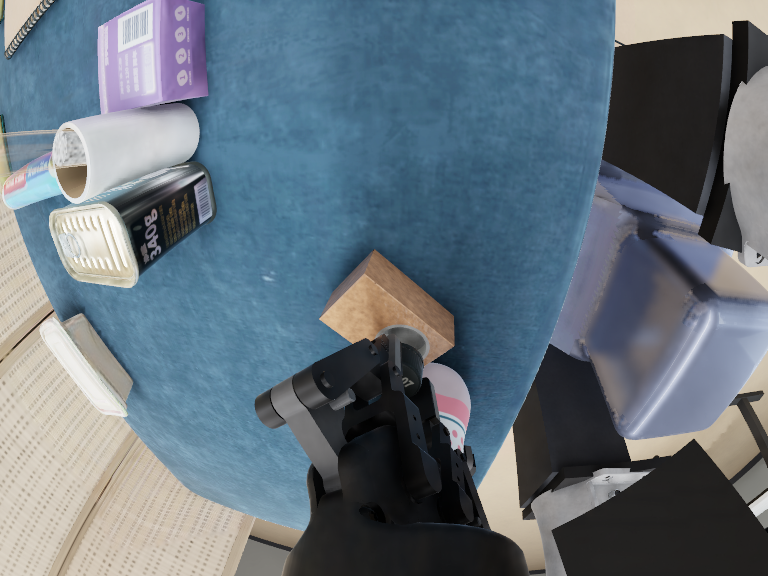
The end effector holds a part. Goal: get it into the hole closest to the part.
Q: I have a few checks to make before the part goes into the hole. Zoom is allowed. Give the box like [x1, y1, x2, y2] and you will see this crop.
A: [360, 290, 460, 390]
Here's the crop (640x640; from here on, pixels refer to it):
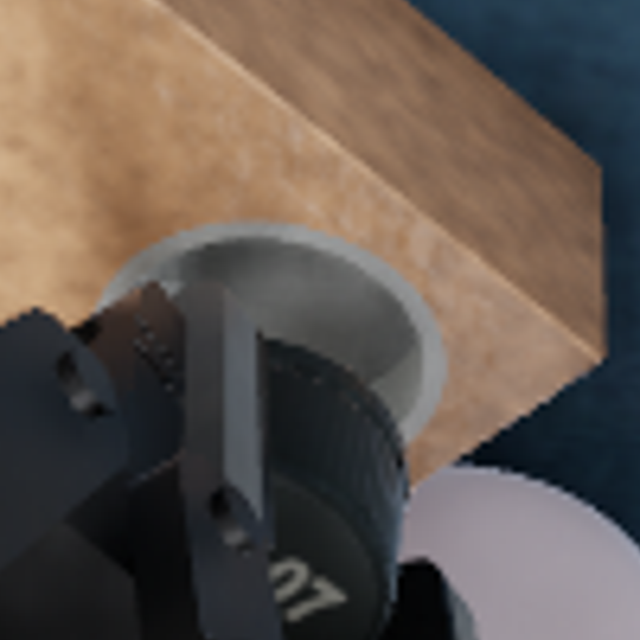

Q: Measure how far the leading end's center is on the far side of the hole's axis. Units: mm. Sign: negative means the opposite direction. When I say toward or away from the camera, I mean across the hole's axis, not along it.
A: -4

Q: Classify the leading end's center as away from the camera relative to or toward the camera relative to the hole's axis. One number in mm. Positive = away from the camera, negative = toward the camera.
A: -4

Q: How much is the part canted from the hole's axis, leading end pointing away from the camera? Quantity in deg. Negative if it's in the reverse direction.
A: 9

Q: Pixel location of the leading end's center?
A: [249, 467]

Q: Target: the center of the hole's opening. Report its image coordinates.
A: [267, 360]

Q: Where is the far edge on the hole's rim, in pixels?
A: [248, 467]

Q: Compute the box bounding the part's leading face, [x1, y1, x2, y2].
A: [92, 334, 409, 589]

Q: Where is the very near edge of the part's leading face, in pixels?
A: [271, 336]

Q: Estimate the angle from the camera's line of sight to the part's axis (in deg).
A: 37

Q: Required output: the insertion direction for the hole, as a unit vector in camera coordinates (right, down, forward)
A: [0.15, -0.54, 0.83]

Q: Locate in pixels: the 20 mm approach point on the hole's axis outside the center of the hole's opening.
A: [243, 496]

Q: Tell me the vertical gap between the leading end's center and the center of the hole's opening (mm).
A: 20

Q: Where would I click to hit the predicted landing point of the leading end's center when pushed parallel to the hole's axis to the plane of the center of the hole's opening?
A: [272, 330]

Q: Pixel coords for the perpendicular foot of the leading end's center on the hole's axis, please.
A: [243, 497]

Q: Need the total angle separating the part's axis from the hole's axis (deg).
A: 9
